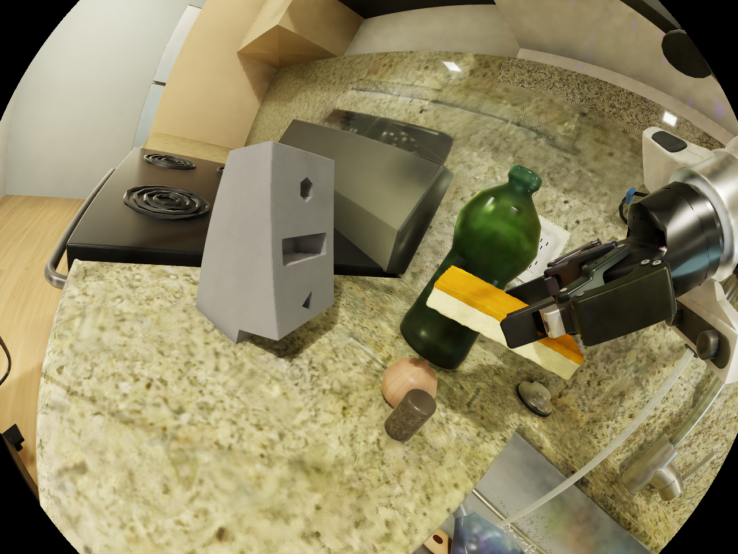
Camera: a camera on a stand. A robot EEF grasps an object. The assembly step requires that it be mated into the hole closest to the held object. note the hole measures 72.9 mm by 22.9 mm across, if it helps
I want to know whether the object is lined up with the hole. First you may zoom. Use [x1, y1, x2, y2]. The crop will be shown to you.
[250, 104, 700, 554]
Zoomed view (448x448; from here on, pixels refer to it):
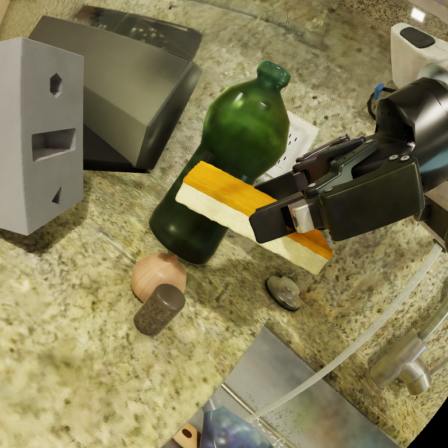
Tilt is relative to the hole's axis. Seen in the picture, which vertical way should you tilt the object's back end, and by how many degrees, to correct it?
Up, 21°
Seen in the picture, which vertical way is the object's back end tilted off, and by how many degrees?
Down, 21°
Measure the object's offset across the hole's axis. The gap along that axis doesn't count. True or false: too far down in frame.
True
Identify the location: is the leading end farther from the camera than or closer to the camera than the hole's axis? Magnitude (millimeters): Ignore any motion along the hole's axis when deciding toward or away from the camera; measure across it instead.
closer, 2.2 mm
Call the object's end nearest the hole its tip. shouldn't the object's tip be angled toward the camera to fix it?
yes
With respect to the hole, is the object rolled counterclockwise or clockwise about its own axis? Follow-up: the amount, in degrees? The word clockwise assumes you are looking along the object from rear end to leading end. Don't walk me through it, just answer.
0 degrees
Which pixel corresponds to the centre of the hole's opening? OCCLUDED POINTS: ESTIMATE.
(56, 143)
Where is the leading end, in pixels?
(188, 176)
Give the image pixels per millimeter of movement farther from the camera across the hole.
0.6
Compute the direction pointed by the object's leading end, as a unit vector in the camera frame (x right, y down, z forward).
[-0.83, -0.45, 0.32]
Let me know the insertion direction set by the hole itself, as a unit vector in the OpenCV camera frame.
[-0.94, -0.10, 0.33]
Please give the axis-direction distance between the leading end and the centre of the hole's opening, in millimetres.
118.8 mm
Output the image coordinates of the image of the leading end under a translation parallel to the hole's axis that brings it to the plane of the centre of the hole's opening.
(53, 162)
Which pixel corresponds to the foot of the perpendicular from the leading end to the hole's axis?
(191, 153)
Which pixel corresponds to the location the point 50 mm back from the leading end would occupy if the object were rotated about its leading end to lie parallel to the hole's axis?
(253, 183)
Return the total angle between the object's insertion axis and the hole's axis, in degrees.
21 degrees
